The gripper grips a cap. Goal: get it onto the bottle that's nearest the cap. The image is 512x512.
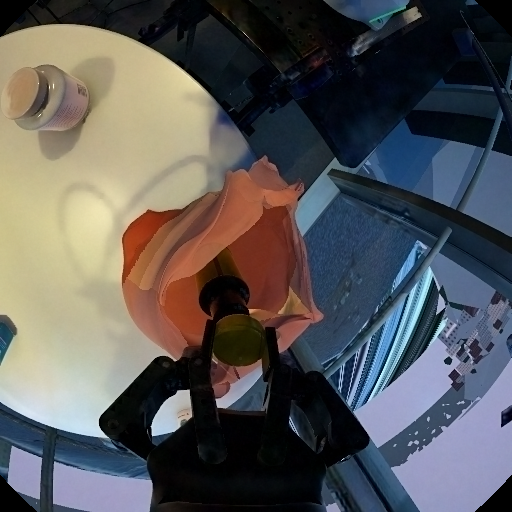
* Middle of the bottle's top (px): [231, 317]
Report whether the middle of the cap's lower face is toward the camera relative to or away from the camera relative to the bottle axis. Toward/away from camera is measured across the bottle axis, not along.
Toward
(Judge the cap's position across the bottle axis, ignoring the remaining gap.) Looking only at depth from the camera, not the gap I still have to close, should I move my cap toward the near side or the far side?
Toward the far side.
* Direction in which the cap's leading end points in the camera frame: [-0.06, -0.36, 0.93]
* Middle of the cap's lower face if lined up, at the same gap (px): [239, 338]
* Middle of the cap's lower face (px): [238, 334]
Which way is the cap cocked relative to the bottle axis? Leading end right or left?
Right
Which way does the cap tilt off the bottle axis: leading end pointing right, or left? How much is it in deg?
Right, 13°
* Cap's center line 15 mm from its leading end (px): [238, 347]
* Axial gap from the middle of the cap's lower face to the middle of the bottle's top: 24.8 mm
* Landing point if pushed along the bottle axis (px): [231, 314]
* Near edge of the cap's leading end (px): [232, 314]
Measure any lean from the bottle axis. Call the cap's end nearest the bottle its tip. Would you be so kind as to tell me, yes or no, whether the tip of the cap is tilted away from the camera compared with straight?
Yes
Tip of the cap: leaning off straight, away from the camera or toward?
Away
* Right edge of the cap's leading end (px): [264, 329]
